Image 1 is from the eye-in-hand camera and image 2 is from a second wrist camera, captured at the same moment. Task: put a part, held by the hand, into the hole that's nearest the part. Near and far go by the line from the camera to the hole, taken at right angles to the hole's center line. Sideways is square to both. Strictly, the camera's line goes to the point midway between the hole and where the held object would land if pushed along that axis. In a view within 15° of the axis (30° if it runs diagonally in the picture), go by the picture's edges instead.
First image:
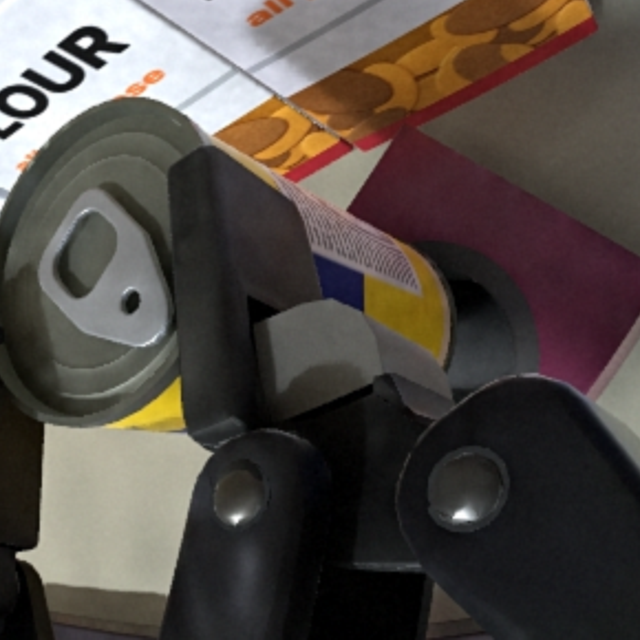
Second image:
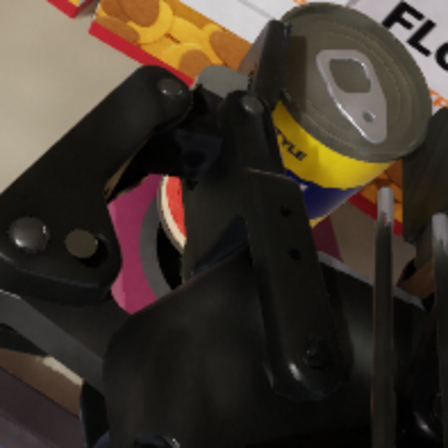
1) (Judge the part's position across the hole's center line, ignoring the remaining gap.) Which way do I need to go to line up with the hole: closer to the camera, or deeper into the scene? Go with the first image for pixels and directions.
Closer to the camera.
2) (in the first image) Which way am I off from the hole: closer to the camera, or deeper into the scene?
Deeper into the scene.
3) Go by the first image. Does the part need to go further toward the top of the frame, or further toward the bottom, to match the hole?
Further toward the bottom
